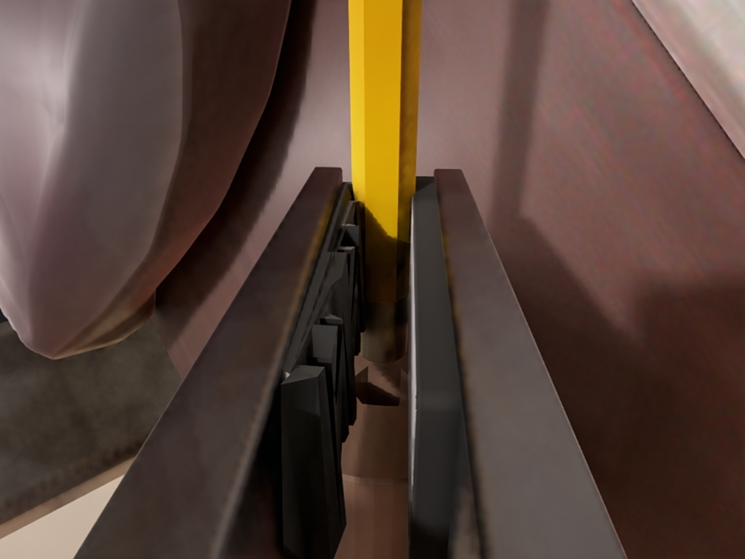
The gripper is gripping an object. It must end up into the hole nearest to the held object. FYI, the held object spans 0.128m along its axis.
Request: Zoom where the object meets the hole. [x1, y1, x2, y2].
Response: [240, 140, 570, 470]
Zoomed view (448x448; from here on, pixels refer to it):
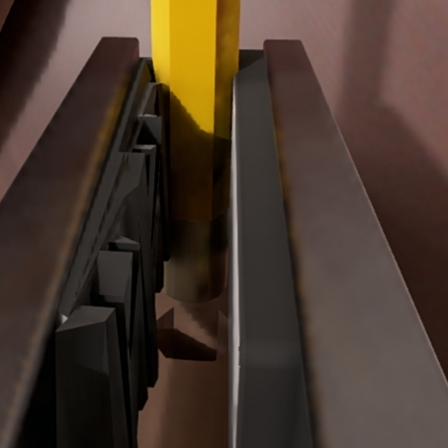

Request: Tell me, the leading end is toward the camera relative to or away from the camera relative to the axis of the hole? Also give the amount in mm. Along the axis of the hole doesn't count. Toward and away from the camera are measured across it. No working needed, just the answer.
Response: 0.1 mm toward

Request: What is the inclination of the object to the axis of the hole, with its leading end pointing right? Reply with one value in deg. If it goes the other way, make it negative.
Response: 0.7

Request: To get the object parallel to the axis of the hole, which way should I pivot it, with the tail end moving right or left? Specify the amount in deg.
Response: 0.7° right

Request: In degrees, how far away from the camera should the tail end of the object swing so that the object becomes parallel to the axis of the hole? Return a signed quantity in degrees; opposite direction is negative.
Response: 0.3

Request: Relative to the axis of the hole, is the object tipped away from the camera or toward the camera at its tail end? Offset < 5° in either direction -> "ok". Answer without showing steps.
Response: ok
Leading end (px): (193, 282)
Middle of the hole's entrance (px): (193, 332)
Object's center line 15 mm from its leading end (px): (194, 158)
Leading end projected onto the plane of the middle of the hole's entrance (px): (192, 332)
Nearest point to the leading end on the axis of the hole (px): (194, 282)
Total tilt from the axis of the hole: 0.8°
